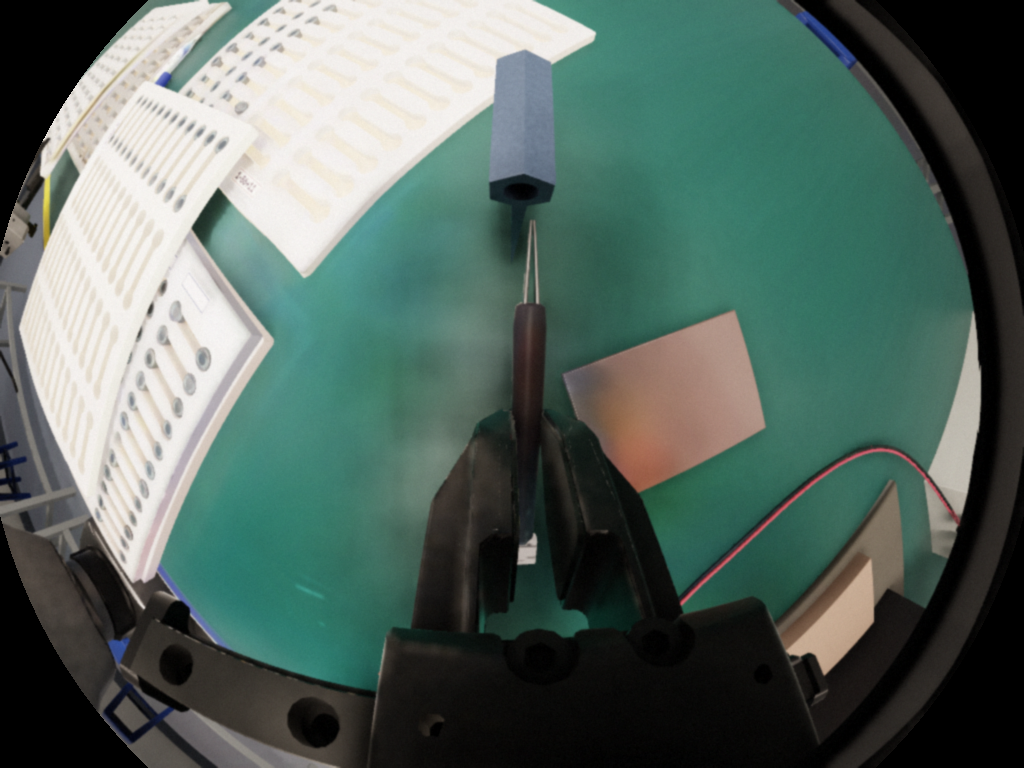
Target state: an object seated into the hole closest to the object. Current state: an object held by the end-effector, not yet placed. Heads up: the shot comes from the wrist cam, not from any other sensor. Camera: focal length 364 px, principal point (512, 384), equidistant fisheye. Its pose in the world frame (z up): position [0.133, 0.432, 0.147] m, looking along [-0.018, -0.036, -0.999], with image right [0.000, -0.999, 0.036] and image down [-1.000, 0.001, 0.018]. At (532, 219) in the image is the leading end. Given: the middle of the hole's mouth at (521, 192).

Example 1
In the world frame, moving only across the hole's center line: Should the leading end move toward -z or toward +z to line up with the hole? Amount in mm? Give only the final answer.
+z, 5 mm
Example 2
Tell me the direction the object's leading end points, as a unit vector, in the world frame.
[0.97, -0.01, 0.25]
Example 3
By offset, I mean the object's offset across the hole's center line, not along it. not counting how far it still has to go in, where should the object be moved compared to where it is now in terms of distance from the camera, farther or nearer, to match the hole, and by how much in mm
nearer, 5 mm
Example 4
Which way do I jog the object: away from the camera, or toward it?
toward
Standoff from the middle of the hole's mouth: 6 mm
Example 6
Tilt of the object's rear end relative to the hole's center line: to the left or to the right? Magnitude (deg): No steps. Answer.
Left, 1°
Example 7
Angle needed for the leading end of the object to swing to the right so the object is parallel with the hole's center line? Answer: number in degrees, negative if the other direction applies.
-1
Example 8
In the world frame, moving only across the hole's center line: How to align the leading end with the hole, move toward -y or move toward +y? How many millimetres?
+y, 3 mm
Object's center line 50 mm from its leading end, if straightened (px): (529, 415)
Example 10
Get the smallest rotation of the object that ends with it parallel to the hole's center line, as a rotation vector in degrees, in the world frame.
[0, 14, 0]
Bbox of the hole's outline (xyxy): [502, 183, 539, 200]
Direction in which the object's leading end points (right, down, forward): [0.02, -0.96, -0.26]
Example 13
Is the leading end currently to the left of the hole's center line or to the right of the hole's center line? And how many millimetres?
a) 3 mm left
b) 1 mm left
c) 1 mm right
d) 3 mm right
d
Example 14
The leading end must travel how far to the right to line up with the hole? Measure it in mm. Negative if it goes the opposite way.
-3
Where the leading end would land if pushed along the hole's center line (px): (532, 201)
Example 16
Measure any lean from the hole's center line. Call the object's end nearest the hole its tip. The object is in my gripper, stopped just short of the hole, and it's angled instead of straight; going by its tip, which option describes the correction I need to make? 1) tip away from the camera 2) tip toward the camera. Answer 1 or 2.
1
